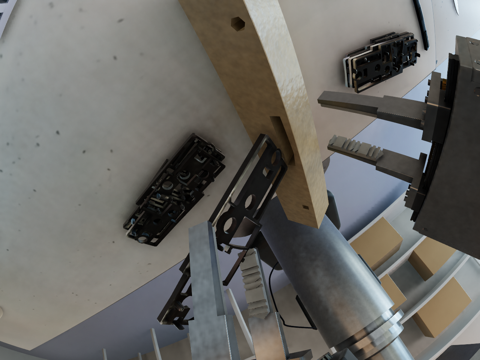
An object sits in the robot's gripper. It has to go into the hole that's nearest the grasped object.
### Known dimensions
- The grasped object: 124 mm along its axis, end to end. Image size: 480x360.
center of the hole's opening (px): (285, 143)
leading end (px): (278, 148)
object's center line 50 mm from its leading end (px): (237, 220)
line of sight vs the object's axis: 68°
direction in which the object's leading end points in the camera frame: [0.50, -0.85, 0.19]
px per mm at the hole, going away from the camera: 1.0
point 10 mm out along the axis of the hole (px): (278, 155)
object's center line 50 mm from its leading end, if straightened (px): (237, 217)
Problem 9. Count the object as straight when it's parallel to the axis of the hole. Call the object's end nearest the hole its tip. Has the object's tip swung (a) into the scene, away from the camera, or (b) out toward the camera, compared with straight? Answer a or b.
b
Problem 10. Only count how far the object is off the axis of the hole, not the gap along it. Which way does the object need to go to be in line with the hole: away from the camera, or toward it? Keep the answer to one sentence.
It needs to go toward the camera.
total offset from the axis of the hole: 4.2 mm
